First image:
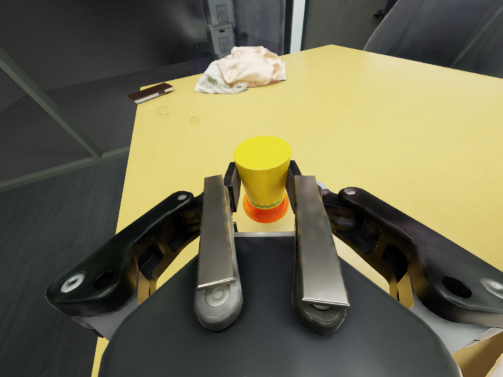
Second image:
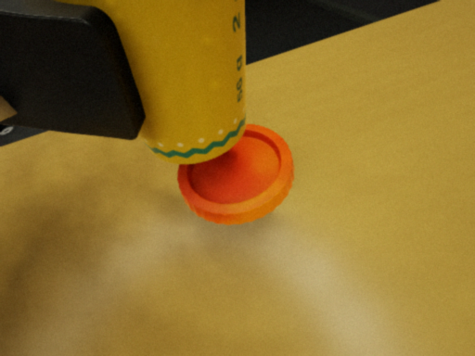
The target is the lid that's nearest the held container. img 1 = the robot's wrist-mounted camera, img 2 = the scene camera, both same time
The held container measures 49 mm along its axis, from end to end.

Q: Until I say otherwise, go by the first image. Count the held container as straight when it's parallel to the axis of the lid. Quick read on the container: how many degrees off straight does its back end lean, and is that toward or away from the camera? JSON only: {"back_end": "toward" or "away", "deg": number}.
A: {"back_end": "away", "deg": 3}
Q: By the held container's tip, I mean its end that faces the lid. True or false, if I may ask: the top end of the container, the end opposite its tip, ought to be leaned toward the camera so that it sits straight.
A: True
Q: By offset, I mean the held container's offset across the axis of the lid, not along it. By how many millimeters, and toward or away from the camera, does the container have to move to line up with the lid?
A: 9 mm away from the camera.
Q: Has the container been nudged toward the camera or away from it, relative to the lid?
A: Toward it
